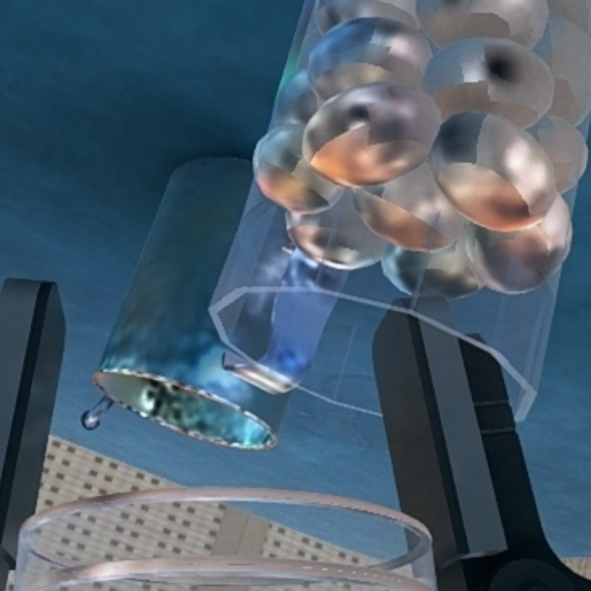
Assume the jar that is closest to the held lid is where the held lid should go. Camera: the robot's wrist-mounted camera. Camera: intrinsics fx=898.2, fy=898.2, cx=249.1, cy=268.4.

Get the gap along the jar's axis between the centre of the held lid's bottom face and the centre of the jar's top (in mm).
30.0
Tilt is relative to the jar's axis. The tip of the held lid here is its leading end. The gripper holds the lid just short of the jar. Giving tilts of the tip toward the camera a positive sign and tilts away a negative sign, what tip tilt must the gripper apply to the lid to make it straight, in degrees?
+6°
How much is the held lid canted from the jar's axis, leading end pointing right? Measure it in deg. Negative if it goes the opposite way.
-17
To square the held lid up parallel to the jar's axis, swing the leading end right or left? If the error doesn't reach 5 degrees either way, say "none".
Right
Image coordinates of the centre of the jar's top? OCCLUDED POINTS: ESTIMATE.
(365, 364)
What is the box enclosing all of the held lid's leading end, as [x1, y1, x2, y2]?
[20, 485, 431, 577]
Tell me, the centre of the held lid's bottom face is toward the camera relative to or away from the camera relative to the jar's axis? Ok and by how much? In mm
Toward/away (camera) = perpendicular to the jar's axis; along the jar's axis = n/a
0.4 mm away
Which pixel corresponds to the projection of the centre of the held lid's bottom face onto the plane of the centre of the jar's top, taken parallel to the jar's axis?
(290, 342)
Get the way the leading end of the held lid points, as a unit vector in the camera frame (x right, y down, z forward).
[0.01, -0.87, 0.49]
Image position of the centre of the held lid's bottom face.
(226, 540)
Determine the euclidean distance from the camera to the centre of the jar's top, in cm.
13.4 cm
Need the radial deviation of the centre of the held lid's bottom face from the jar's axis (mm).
11.6
